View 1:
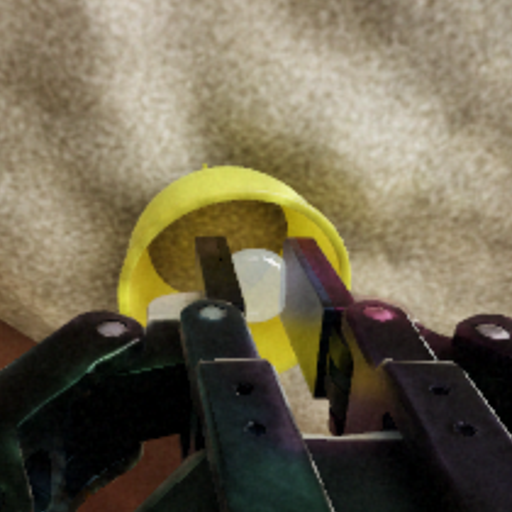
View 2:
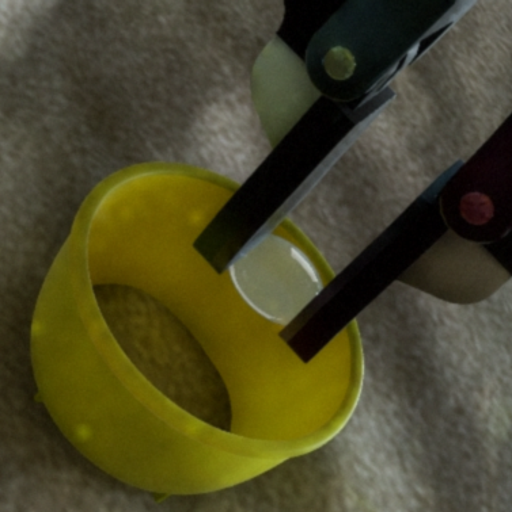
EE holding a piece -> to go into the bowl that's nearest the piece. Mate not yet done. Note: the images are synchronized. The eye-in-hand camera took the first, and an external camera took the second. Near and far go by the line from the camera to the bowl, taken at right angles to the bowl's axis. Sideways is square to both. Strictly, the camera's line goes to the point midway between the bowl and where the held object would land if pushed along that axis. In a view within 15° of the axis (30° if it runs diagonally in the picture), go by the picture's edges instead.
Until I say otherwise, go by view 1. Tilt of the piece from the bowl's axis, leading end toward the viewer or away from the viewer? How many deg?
8° away

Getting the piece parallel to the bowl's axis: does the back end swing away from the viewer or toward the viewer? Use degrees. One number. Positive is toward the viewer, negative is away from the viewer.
-8

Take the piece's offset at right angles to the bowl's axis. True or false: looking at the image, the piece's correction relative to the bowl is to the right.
False

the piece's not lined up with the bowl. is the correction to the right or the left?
to the left

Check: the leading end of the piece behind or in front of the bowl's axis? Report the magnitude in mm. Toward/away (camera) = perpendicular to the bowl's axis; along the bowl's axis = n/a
5.0 mm in front
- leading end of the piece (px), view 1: x=250, y=280
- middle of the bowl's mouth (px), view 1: x=235, y=296
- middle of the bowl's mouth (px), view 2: x=226, y=300
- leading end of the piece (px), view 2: x=264, y=290
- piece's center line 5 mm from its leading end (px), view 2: x=282, y=272
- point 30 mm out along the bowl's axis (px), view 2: x=331, y=199
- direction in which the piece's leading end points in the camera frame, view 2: [-0.56, 0.57, 0.60]
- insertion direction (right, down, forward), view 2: [-0.52, 0.49, 0.70]
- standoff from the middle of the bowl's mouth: 2.5 mm
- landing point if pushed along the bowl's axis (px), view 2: x=256, y=297
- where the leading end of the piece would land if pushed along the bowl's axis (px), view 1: x=249, y=274
